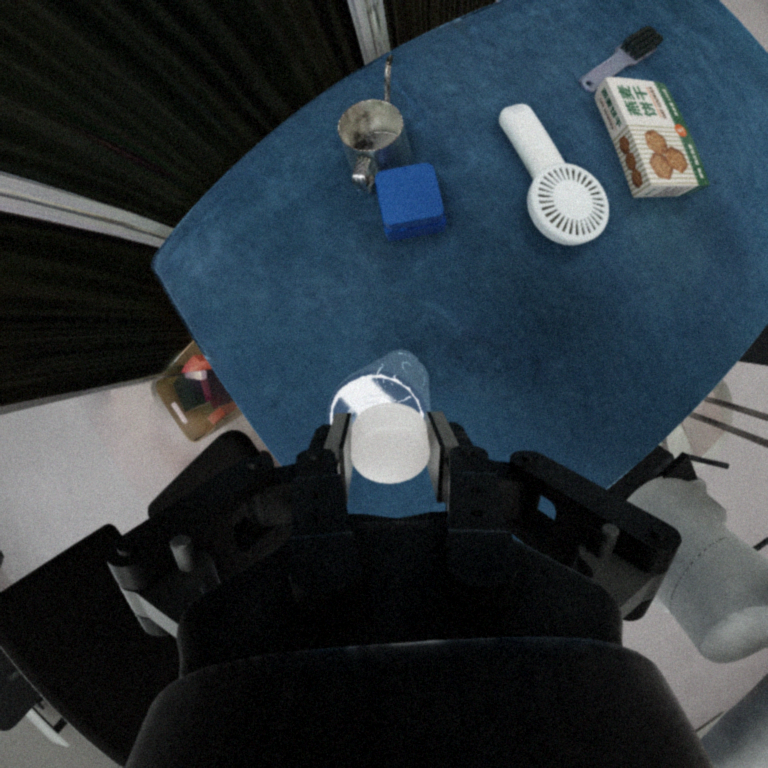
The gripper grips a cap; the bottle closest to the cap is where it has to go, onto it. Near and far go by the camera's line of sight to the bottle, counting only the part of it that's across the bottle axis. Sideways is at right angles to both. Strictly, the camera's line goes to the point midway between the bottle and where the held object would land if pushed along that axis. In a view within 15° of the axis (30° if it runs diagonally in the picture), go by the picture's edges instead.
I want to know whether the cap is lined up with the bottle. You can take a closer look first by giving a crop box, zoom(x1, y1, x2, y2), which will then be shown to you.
zoom(300, 340, 470, 510)
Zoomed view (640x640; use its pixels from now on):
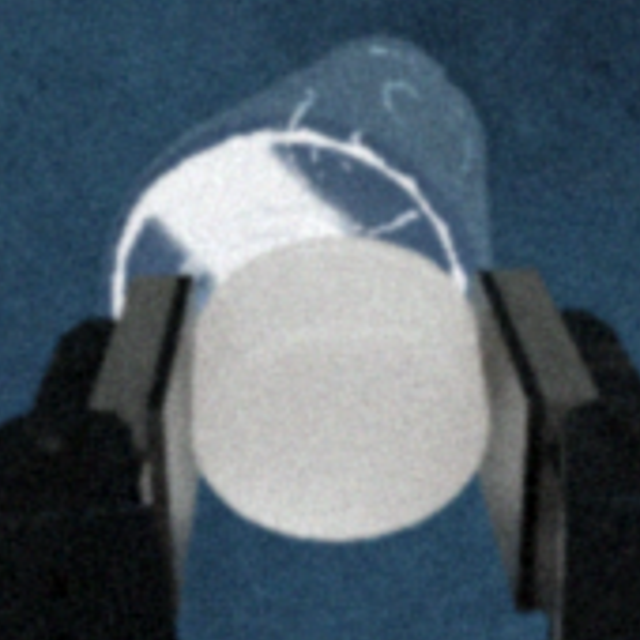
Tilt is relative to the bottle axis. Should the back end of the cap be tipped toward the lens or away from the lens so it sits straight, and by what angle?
Toward the lens, 19.0°
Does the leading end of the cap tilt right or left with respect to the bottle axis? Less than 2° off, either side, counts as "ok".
left
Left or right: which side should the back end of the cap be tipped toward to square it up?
Left
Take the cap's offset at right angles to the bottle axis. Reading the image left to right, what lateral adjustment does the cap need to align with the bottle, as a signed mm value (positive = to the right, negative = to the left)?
-7.6 mm
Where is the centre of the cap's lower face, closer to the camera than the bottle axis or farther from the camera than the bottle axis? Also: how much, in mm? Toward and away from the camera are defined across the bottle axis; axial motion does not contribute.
closer, 9.6 mm
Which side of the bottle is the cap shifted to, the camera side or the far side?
The camera side, 9.6 mm.
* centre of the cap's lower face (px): (335, 352)
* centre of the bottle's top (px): (279, 326)
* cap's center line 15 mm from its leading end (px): (341, 445)
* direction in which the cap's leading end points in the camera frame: [-0.03, -0.53, 0.85]
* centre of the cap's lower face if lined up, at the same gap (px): (238, 396)
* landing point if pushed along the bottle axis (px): (360, 288)
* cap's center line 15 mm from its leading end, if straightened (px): (320, 392)
